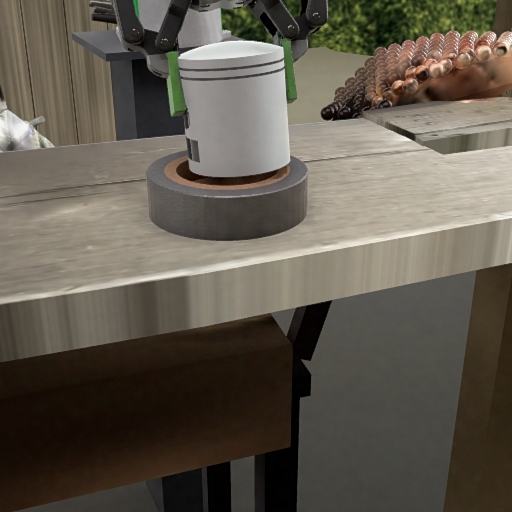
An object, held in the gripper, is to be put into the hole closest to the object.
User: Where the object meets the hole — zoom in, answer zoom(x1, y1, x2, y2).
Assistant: zoom(120, 30, 340, 250)
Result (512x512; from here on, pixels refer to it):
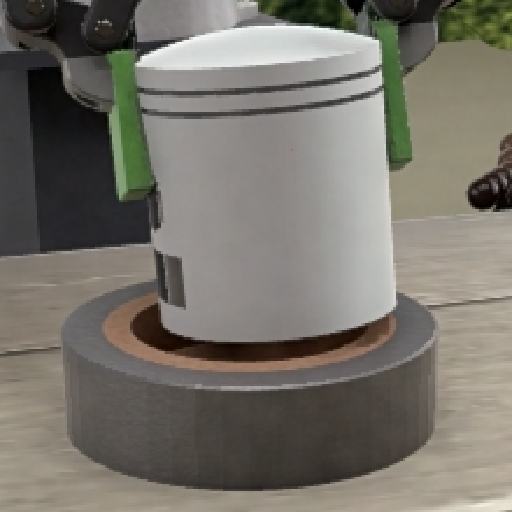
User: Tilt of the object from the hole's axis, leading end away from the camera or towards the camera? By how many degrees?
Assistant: towards, 4°
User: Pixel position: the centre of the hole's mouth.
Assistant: (249, 322)
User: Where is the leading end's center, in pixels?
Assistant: (278, 309)
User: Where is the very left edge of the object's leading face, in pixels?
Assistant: (161, 319)
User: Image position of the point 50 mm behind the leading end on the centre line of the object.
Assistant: (263, 137)
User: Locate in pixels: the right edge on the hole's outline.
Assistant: (368, 321)
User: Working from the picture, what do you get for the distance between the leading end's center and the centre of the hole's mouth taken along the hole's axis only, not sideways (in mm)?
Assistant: 3.5 mm
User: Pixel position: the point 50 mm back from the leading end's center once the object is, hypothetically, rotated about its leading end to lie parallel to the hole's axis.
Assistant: (277, 139)
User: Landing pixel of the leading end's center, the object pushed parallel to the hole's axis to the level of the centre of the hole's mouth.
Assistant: (278, 321)
